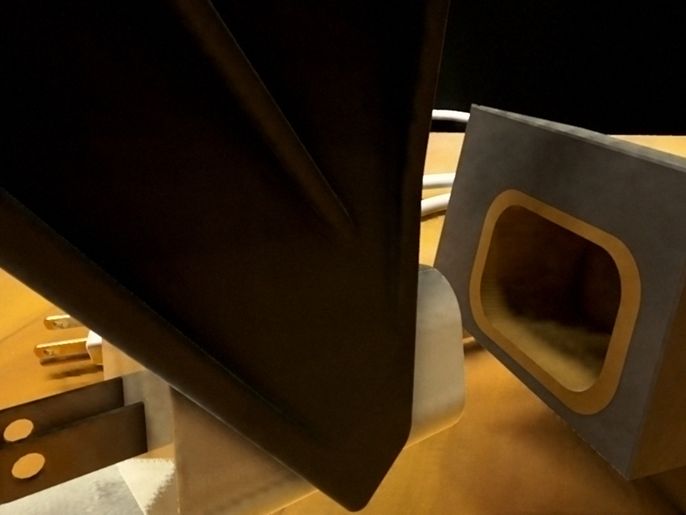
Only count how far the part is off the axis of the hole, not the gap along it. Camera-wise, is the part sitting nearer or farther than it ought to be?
nearer
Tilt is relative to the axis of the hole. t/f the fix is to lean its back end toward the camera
false
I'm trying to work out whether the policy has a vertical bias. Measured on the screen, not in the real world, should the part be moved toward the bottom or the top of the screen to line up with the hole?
Top
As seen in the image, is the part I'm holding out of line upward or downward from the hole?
downward
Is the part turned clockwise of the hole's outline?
No.
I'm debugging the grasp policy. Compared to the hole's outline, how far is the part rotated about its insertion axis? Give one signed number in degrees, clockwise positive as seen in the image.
-14°
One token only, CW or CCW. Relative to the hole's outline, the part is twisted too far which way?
CCW
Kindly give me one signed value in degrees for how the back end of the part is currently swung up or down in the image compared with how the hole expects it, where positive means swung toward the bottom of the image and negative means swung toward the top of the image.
+13°
